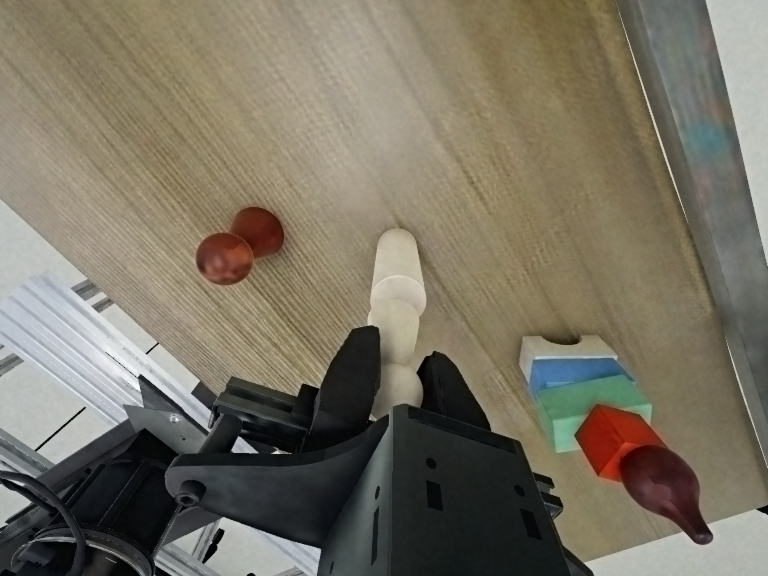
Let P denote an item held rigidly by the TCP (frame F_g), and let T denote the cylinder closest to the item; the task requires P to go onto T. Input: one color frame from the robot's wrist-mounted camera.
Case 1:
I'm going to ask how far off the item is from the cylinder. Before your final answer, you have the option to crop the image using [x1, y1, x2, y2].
[270, 230, 510, 470]
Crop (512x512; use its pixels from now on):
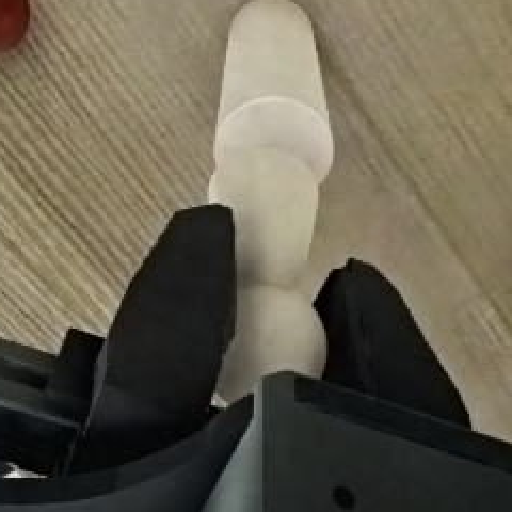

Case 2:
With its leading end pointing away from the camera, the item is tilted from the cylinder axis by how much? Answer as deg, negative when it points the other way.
0

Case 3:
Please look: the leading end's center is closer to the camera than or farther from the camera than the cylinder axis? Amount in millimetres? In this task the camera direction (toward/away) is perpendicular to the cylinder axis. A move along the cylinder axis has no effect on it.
Closer, 0.3 mm

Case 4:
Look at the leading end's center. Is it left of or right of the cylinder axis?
Left

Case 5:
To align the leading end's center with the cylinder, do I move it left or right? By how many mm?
Right, 2.5 mm

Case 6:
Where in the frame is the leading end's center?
[263, 193]

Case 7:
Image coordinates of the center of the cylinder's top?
[273, 154]

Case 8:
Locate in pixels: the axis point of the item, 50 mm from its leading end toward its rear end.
[262, 352]

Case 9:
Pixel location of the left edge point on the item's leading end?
[208, 193]

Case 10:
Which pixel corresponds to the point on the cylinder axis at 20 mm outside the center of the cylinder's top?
[274, 196]

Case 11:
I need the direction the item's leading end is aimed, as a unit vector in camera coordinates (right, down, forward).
[0.03, -0.43, 0.90]

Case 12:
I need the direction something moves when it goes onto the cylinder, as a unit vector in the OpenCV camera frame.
[0.03, -0.42, 0.91]

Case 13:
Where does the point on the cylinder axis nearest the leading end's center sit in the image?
[274, 194]

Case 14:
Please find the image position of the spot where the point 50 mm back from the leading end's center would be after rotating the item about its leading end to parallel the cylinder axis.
[262, 350]

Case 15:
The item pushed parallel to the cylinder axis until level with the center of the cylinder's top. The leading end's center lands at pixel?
[263, 153]

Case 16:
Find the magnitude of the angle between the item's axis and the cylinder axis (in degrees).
0°
